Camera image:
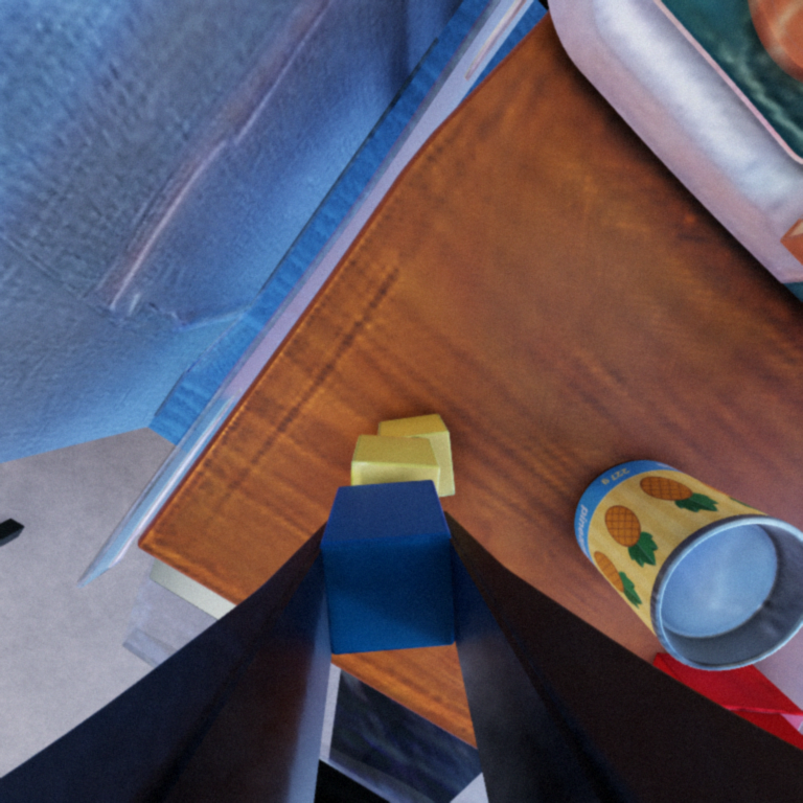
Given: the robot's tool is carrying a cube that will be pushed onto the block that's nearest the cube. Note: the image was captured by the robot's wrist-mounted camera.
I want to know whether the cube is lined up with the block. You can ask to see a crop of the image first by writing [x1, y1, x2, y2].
[250, 420, 500, 670]
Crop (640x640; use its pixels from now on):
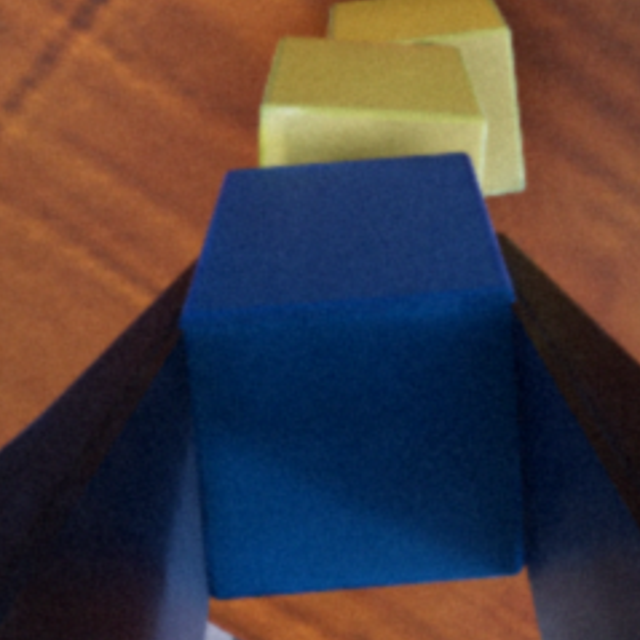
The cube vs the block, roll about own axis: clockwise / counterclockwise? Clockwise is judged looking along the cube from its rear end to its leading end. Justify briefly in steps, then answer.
Across its leading end, its midline runs from (235, 282) to (475, 263)
Matched to the block, that would run from (235, 271) to (475, 275)
So it's rolled about 6° counterclockwise
Answer: counterclockwise
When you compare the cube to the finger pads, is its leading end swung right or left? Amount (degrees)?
0°
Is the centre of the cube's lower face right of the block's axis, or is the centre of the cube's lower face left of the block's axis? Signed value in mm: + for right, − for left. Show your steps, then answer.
Leading end at (356, 273), block at (369, 222)
Gap along the axis ≈ 8.7 mm
Pushed straight on, it lands at (355, 235)
Its miss has a component of 14.2 px left
Scale that way ≈ 7.76 px/mm
Offset = 14.2 / 7.76 = 1.8 mm
Answer: -1.8
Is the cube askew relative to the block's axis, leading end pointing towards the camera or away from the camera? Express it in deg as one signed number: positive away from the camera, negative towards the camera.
1
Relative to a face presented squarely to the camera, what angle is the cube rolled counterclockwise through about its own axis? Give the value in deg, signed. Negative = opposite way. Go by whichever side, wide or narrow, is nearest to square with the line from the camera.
3
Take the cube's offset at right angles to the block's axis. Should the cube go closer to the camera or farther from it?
Closer
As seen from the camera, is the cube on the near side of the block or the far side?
far
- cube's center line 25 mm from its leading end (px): (358, 421)
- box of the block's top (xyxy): [254, 106, 489, 330]
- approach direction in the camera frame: [-0.04, -0.21, 0.98]
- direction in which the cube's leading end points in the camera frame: [-0.04, -0.20, 0.98]
